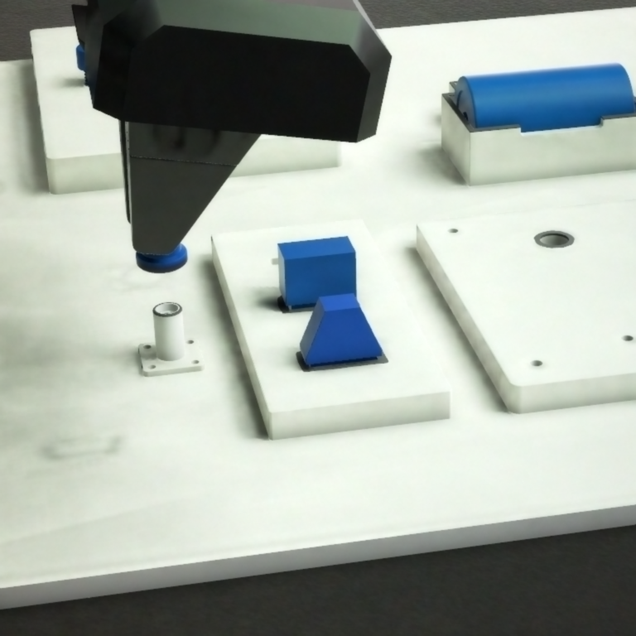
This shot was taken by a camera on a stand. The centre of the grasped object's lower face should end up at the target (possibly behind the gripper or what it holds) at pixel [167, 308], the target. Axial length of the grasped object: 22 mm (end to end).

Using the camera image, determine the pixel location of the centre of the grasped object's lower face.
(162, 261)
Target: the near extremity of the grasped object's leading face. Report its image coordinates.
(163, 274)
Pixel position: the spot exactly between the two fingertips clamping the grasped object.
(153, 240)
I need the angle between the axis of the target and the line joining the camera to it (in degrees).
63°
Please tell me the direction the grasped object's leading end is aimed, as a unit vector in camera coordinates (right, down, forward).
[0.03, 0.86, 0.51]
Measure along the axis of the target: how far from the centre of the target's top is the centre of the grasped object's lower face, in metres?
0.0150 m
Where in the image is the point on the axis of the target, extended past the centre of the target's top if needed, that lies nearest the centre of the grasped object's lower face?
(163, 260)
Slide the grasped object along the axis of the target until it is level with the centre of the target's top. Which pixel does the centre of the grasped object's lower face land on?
(165, 309)
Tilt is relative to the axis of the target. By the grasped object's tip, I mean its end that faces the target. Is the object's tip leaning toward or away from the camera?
It's leaning away from the camera.
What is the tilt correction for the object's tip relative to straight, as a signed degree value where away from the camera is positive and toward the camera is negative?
-3°
